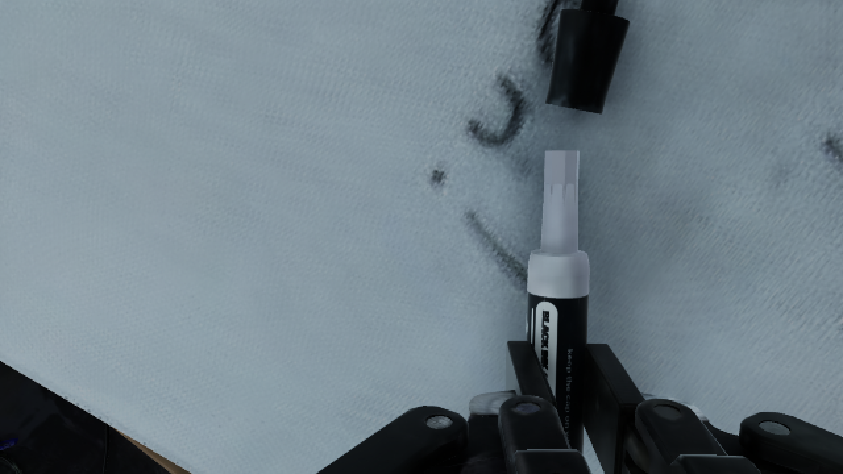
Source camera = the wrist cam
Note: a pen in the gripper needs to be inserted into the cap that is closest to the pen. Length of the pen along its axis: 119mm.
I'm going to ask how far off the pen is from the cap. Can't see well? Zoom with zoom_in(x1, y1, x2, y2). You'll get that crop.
zoom_in(460, 80, 700, 320)
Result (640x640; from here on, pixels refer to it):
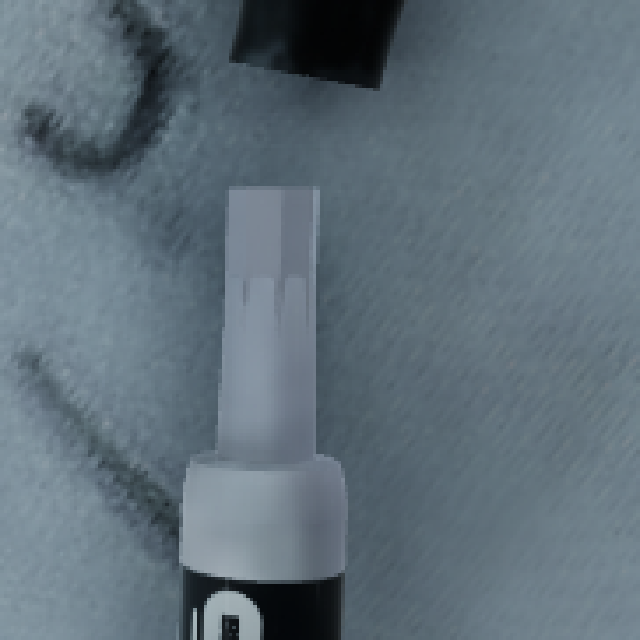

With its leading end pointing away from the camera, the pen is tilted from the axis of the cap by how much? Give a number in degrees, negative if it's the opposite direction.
5

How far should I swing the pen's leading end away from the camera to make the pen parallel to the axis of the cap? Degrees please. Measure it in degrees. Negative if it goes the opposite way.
-5

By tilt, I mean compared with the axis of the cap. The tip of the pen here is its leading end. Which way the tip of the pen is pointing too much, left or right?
It points too much to the left.

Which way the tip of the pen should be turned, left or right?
It should be turned to the right.
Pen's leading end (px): (273,188)
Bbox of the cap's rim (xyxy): [252, 66, 354, 85]
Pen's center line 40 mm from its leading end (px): (261,579)
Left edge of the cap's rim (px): (252,66)
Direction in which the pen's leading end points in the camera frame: [0.00, -0.99, -0.13]
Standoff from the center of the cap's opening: 11.3 mm
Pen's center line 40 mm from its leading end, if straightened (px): (182,559)
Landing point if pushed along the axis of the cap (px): (301,75)
